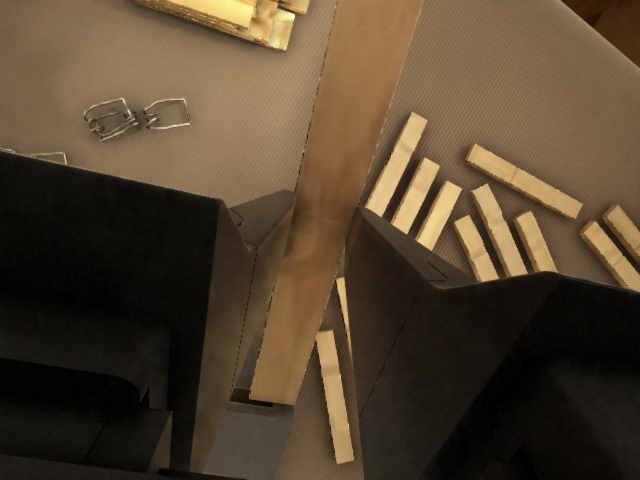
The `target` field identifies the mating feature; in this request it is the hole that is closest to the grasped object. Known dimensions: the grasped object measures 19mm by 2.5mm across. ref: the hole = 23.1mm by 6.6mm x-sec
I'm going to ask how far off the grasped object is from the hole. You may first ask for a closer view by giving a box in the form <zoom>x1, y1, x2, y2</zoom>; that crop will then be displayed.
<zoom>150, 260, 370, 480</zoom>
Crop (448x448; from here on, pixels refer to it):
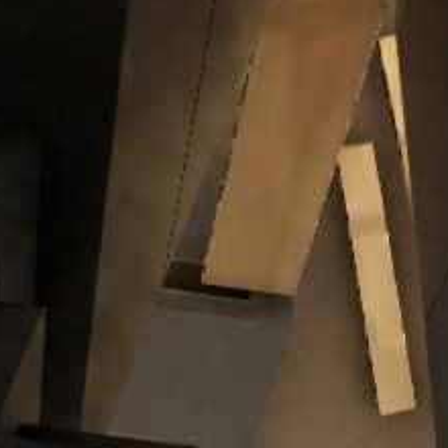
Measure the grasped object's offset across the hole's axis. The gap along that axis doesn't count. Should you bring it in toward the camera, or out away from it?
Out away from it
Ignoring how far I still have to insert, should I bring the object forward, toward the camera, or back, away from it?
I should bring it back.
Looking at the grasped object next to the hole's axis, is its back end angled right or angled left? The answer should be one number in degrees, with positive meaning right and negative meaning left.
-1
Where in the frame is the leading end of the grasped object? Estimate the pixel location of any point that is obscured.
[248, 284]
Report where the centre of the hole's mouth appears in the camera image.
[200, 278]
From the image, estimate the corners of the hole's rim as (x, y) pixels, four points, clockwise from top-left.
[147, 256], [256, 272], [253, 301], [139, 284]
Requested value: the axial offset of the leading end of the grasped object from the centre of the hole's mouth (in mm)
3.1 mm
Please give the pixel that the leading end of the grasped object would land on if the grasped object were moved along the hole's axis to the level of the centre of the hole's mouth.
[245, 293]
